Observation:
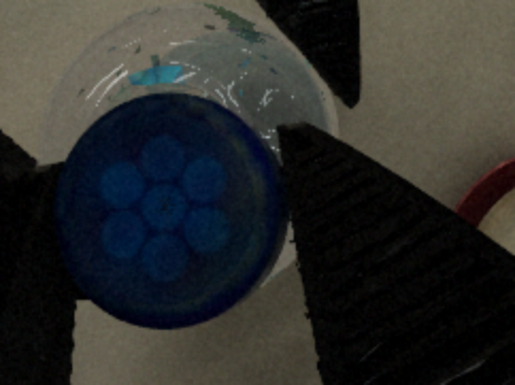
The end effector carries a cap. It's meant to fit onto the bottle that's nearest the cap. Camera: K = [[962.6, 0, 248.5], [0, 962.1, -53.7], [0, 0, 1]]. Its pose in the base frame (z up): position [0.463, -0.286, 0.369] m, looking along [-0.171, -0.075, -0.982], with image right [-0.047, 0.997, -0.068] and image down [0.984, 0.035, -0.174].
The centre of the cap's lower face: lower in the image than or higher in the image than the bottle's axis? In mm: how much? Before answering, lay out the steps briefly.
Leading end at (183, 208), bottle at (154, 160)
Gap along the axis ≈ 14.5 mm
Pushed straight on, it lands at (195, 199)
Its miss has a component of 39.1 px down in the image
Scale that way ≈ 6.33 px/mm
Offset = 39.1 / 6.33 = 6.2 mm
Answer: Lower, 6.2 mm
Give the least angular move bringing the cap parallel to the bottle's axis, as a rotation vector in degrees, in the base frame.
[-1, 6, 0]
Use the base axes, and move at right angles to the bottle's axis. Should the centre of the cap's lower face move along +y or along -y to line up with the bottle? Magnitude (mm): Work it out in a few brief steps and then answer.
Move right ≈ -6.7 mm, along [-0.05, 1.00, 0.00]
Move down in the image ≈ -6.2 mm, along [1.00, 0.05, 0.00]
y: -6.7 × 1.0 + -6.2 × 0.05 = -7.0 mm
Answer: -y, 7.0 mm
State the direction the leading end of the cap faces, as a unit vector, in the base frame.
[0.10, 0.02, -0.99]
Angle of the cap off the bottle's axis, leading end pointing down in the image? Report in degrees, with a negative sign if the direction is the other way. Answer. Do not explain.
6
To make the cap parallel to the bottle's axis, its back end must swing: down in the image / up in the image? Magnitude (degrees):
Down, 6°
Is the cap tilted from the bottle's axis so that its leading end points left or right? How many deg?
Right, 1°
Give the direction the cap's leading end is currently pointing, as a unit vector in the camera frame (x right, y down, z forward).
[0.09, 0.27, 0.96]
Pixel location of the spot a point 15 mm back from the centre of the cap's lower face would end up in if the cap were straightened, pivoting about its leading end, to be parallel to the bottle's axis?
(167, 218)
